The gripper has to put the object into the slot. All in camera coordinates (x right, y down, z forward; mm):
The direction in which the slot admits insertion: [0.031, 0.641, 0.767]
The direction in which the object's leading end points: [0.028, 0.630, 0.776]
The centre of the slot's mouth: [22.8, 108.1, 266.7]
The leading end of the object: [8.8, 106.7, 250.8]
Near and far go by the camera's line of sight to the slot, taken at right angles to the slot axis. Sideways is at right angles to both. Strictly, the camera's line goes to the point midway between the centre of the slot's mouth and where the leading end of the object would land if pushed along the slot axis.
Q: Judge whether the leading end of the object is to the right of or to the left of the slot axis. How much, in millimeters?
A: 12.7 mm left

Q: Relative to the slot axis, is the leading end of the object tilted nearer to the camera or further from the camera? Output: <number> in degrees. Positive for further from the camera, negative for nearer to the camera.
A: 1

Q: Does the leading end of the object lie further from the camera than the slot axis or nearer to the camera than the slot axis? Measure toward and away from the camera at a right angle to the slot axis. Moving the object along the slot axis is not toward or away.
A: Nearer

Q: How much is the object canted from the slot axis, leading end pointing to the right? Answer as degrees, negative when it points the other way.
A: 0
